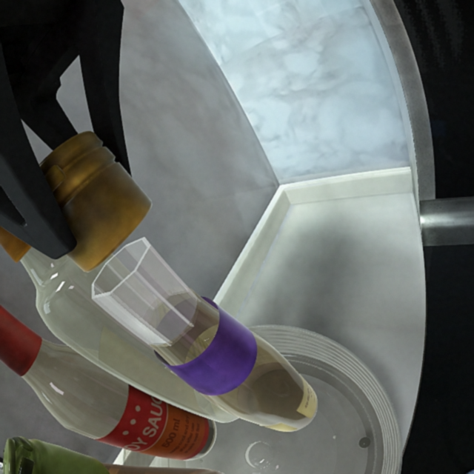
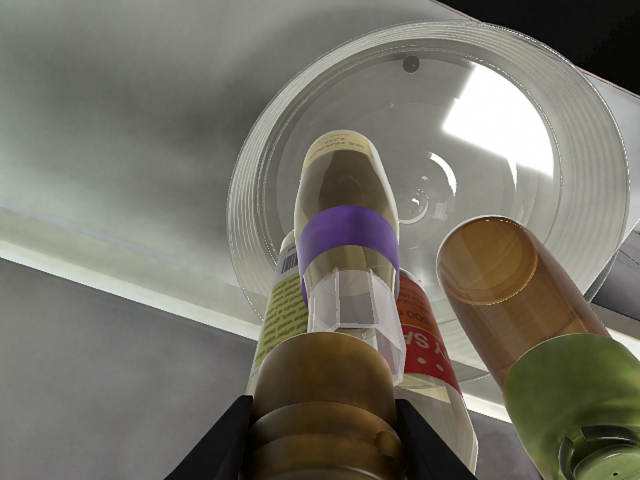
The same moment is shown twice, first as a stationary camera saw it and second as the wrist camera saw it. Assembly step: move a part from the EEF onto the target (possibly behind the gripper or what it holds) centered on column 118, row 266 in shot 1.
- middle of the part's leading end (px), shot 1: [117, 236]
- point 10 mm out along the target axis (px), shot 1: [98, 244]
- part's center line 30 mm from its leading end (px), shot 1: [61, 171]
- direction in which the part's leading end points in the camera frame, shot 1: [0.55, 0.70, 0.46]
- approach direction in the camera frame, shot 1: [0.45, 0.73, 0.51]
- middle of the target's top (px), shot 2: [355, 364]
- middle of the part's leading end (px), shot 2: [325, 379]
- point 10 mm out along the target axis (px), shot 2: [356, 391]
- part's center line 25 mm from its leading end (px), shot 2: [322, 473]
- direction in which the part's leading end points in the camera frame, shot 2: [0.03, -0.52, 0.85]
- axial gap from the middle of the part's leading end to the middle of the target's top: 7 mm
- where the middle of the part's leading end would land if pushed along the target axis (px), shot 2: [325, 361]
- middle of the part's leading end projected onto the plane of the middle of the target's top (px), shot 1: [129, 249]
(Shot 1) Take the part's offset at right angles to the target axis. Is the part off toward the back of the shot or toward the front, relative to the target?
Toward the back
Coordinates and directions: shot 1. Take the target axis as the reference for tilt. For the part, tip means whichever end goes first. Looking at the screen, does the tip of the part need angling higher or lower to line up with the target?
Lower
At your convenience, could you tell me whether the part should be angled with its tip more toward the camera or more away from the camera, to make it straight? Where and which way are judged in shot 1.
Away
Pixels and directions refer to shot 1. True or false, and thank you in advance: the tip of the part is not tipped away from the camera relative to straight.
True
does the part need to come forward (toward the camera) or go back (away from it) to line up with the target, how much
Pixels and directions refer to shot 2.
back, 1 mm
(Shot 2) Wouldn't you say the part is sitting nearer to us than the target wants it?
Yes
